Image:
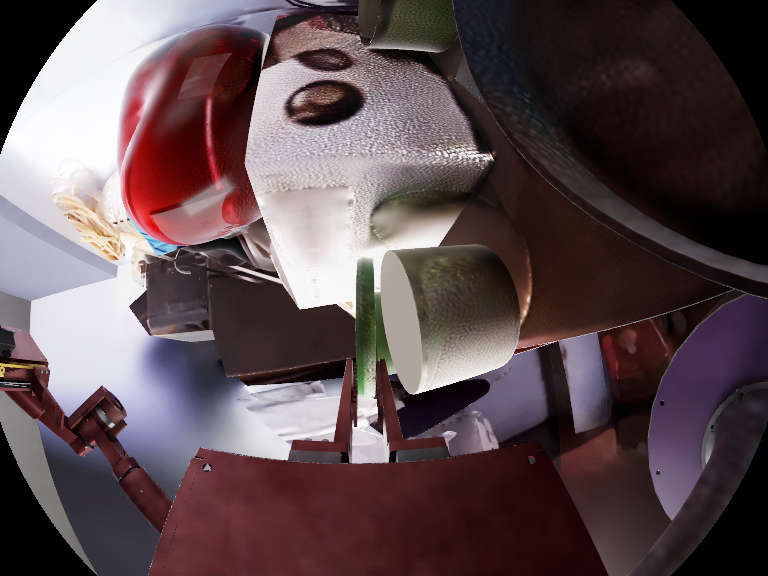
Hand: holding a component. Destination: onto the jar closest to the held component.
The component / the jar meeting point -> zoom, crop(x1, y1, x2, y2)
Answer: crop(210, 180, 460, 430)
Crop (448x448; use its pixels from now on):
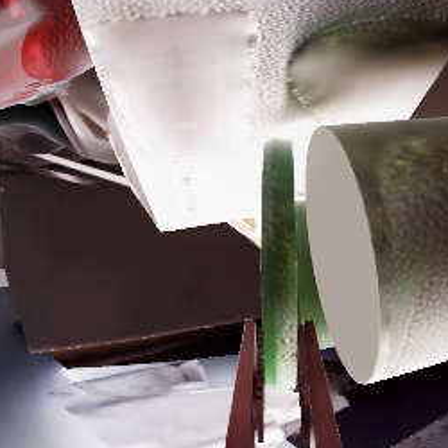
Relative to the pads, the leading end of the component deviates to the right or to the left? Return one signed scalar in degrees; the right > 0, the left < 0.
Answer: 90
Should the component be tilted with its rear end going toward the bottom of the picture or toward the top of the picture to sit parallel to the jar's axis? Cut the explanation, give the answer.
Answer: Down
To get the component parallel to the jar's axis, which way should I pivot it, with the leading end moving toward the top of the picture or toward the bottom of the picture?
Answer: Up
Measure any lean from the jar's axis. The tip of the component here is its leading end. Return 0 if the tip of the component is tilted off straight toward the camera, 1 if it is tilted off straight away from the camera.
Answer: 0
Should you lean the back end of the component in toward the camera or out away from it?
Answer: toward
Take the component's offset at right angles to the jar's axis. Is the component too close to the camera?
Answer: No.
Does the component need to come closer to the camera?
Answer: Yes.
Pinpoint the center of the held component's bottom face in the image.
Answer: (292, 264)
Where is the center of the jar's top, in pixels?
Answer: (334, 256)
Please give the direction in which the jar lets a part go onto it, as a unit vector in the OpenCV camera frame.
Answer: [0.97, -0.14, 0.20]
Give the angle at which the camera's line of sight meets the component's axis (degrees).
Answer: 89
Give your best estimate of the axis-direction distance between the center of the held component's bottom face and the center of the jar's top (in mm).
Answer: 14.4
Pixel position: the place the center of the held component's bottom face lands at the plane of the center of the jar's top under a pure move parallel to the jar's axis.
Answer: (321, 259)
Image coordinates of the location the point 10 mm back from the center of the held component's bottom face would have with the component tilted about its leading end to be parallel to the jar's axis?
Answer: (272, 267)
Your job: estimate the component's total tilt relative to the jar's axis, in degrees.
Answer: 11
